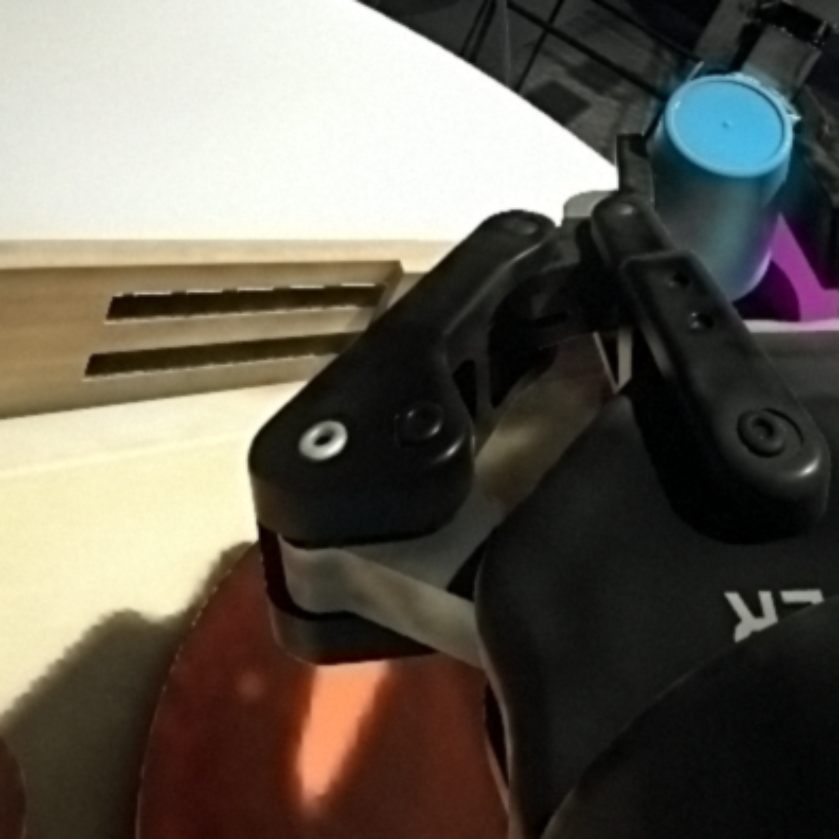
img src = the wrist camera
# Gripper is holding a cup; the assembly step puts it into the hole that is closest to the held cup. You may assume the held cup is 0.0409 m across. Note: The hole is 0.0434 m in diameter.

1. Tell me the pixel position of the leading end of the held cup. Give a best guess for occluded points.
(698, 237)

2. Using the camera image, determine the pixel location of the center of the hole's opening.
(729, 305)

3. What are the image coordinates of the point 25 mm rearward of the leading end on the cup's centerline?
(710, 189)

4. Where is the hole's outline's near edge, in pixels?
(733, 377)

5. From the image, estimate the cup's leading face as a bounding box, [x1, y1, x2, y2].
[628, 177, 769, 306]

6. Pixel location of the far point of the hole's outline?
(725, 244)

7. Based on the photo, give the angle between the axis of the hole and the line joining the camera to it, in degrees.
26.0

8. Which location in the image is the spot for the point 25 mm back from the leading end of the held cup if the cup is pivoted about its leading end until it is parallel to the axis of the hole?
(694, 185)

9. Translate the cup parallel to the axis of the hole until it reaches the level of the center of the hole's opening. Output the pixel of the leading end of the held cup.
(702, 293)

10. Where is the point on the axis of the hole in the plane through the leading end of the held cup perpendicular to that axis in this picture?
(728, 250)

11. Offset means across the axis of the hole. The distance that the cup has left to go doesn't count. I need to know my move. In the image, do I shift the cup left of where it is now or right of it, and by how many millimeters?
Right of it, 8.2 mm

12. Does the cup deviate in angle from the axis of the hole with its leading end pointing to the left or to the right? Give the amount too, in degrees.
9.3° left

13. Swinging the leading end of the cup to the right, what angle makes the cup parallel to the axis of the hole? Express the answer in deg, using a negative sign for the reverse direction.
9.3

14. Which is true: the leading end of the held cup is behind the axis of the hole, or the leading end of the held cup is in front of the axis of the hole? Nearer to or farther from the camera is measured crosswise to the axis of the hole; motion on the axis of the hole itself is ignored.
behind

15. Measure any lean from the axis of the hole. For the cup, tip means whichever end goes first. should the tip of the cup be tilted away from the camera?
no

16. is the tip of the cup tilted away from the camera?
yes
